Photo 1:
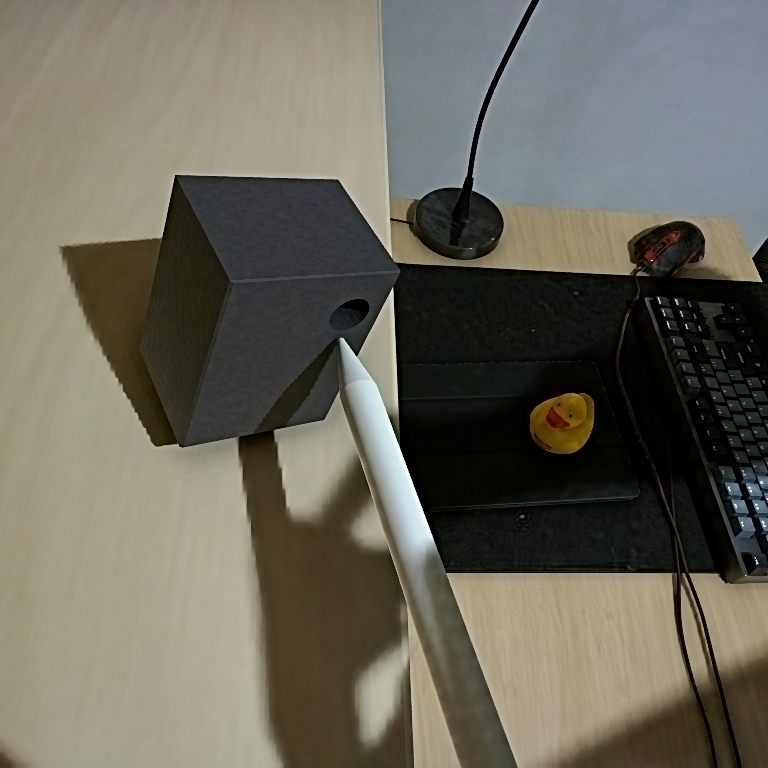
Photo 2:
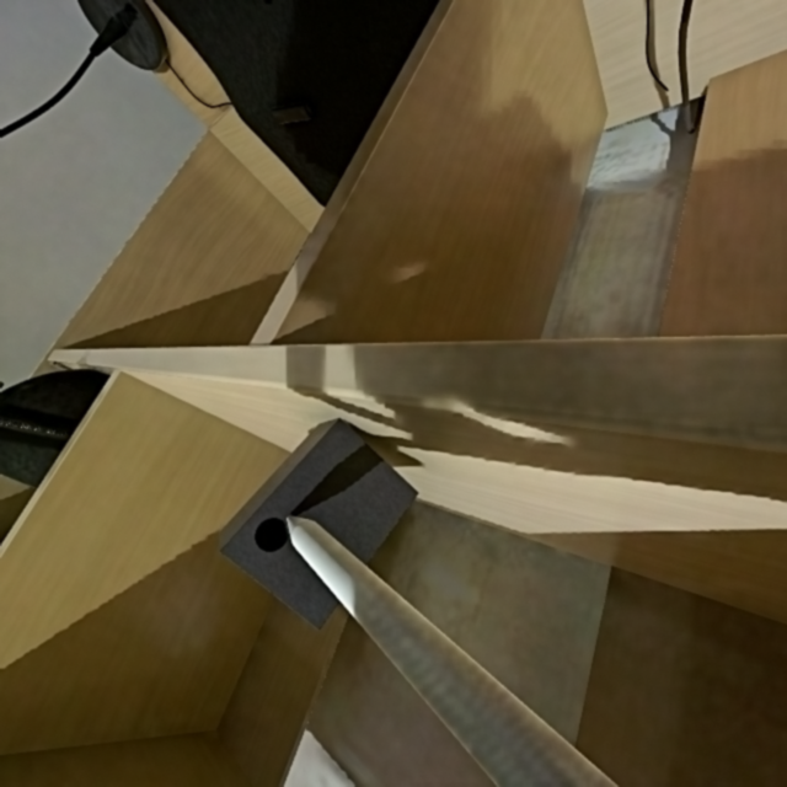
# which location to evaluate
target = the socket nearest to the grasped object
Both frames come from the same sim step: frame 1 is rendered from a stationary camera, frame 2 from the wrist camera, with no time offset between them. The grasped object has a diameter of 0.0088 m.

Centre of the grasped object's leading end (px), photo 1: (340, 339)
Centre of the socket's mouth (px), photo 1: (349, 315)
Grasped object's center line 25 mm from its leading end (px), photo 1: (368, 419)
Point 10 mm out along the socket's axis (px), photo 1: (368, 346)
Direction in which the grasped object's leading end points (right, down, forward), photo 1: [-0.29, -0.75, 0.59]
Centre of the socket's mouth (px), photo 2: (272, 534)
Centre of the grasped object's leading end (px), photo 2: (289, 517)
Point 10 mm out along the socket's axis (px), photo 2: (276, 541)
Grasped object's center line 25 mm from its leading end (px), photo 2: (315, 544)
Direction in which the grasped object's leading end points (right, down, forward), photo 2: [-0.52, -0.03, 0.85]
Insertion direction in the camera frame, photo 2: [-0.40, 0.14, 0.91]
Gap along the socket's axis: 1.0 mm
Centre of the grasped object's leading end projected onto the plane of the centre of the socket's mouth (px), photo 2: (288, 517)
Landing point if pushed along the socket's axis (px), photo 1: (338, 335)
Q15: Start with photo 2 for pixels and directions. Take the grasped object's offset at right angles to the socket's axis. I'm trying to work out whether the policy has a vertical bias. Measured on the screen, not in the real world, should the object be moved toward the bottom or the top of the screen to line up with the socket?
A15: Bottom
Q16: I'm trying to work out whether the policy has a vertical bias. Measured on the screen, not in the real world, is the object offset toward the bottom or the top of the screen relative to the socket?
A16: Top
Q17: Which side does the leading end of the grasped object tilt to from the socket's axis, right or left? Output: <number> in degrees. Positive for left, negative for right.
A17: 8
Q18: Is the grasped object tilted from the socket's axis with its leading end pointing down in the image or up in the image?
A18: Up
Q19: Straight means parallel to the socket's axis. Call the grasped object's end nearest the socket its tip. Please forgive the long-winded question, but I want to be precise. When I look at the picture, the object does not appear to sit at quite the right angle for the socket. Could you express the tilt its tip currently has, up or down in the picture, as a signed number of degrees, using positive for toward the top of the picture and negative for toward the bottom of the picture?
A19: +9°
